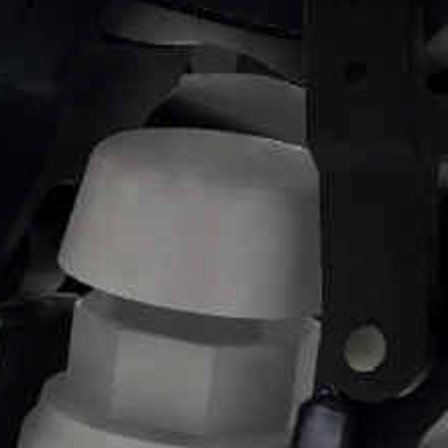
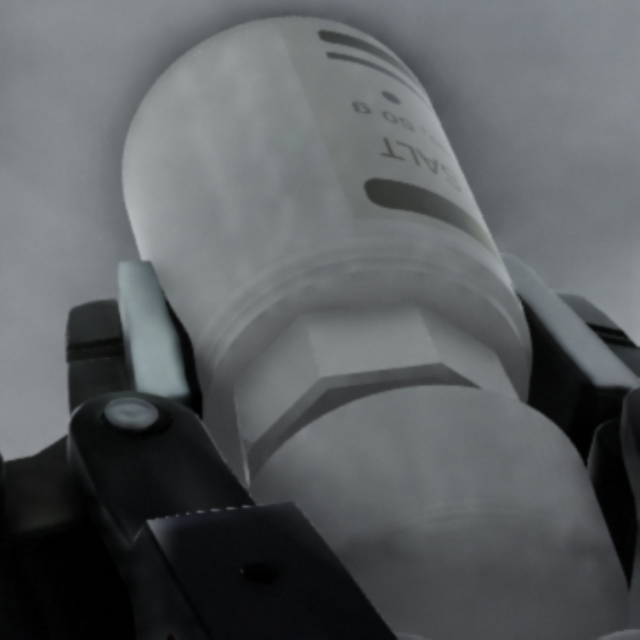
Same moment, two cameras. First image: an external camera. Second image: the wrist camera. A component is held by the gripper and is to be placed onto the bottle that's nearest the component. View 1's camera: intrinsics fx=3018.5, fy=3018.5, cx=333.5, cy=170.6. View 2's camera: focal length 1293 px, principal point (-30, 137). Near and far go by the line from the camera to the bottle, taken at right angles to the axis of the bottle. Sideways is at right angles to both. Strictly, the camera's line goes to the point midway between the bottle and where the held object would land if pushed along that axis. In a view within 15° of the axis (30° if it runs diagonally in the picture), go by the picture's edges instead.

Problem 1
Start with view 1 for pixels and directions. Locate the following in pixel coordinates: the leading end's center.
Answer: (205, 277)

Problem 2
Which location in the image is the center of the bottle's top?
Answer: (199, 312)

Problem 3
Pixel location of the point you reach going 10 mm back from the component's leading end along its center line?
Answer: (218, 191)

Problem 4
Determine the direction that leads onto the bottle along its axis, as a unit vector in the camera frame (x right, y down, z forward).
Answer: [-0.13, 0.97, 0.21]

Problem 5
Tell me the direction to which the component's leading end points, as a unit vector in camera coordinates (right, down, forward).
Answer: [-0.16, 0.97, 0.20]

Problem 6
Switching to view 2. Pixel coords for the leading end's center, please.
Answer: (410, 532)

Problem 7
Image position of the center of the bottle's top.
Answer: (389, 478)

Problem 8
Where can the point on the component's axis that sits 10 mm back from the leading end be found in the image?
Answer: (441, 614)

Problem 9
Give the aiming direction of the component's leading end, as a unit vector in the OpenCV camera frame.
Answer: [0.03, -0.44, 0.90]

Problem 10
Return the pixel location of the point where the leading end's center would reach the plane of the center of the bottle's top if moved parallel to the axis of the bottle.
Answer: (398, 496)

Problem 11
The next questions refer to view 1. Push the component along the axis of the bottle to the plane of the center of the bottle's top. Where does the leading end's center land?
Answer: (200, 318)

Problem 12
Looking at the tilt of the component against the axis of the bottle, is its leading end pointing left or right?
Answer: Left

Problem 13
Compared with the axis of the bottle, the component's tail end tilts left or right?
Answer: Right

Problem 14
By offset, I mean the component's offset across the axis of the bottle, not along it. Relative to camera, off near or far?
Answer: Near

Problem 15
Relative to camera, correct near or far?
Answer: Far

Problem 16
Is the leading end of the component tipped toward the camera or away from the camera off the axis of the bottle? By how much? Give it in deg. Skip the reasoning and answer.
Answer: 0 degrees

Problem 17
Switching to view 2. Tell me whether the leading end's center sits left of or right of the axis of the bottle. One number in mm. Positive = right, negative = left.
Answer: 0.3
